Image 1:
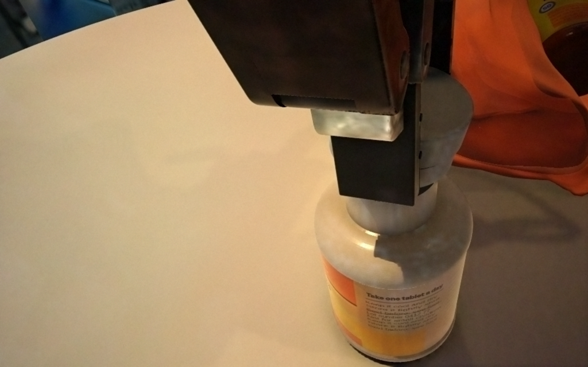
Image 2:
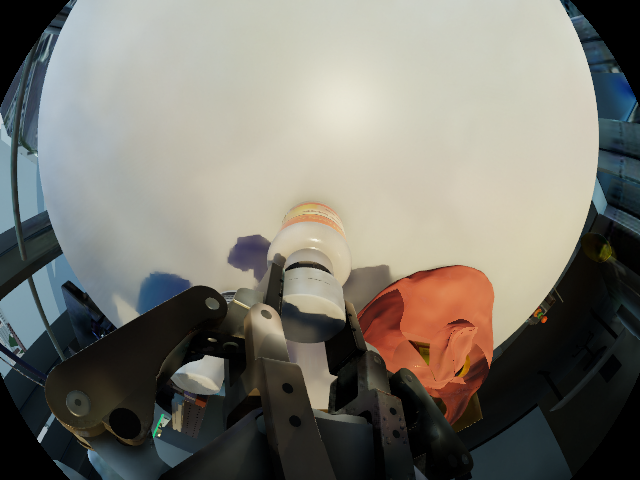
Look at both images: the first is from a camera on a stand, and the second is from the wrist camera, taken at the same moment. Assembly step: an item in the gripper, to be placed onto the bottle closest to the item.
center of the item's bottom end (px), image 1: (389, 145)
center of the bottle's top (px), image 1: (388, 166)
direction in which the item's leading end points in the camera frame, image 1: [-0.03, 0.70, 0.72]
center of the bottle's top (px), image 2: (307, 285)
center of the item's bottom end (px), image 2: (307, 294)
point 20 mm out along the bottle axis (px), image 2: (305, 306)
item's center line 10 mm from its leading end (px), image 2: (306, 308)
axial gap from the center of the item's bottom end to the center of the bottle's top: 9 mm
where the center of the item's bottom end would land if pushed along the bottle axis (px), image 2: (308, 286)
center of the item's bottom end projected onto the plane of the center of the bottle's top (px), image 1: (390, 164)
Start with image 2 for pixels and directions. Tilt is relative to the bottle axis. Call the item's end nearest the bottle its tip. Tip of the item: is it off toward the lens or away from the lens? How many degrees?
Toward the lens, 11°
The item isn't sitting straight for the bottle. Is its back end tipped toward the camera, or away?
Away
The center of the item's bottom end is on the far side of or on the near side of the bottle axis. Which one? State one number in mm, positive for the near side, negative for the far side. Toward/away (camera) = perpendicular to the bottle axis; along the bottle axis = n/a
-1
